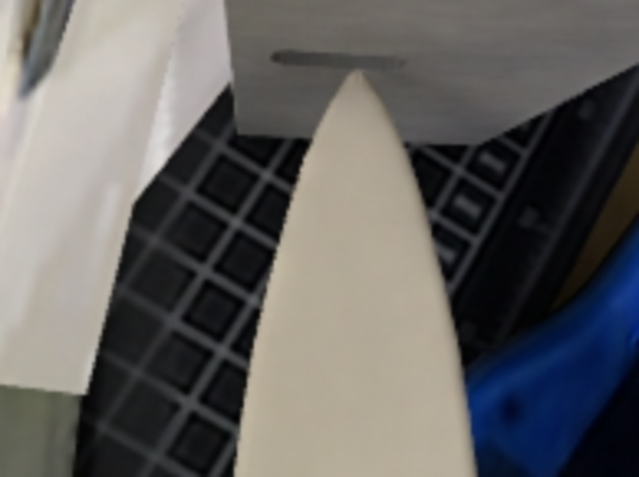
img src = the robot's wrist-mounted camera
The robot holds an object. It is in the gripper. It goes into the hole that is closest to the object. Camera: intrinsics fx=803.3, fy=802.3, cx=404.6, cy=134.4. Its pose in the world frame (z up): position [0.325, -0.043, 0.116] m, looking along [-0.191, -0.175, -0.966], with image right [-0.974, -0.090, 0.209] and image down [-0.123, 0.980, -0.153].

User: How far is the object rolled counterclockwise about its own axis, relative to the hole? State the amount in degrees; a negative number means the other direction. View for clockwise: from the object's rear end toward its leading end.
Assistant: 8
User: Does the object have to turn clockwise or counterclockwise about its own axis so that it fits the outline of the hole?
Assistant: Clockwise
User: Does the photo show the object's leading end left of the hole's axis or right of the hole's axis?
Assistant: Right
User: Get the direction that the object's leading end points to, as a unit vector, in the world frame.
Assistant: [0.06, -0.97, -0.23]
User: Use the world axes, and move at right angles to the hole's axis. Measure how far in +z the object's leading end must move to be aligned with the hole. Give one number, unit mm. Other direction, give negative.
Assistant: -1.8
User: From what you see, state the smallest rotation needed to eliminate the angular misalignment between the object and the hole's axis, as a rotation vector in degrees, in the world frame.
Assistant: [-13, -1, 1]
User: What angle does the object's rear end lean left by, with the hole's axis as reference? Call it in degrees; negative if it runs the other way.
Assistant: -1
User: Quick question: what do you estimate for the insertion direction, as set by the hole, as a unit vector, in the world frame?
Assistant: [0.08, -1.00, 0.00]
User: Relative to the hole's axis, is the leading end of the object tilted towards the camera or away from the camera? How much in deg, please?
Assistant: Away, 13°
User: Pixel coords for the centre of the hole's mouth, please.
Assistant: (339, 61)
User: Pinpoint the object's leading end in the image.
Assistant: (357, 71)
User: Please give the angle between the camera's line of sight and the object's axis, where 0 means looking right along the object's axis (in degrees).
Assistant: 63°
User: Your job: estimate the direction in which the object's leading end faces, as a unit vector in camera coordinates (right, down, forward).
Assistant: [-0.02, -0.92, 0.38]
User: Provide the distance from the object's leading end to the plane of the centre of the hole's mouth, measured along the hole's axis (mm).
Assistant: 1.6 mm
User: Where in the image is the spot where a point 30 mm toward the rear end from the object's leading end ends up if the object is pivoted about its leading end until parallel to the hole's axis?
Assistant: (350, 347)
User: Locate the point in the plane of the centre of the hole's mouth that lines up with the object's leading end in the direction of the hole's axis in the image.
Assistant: (358, 58)
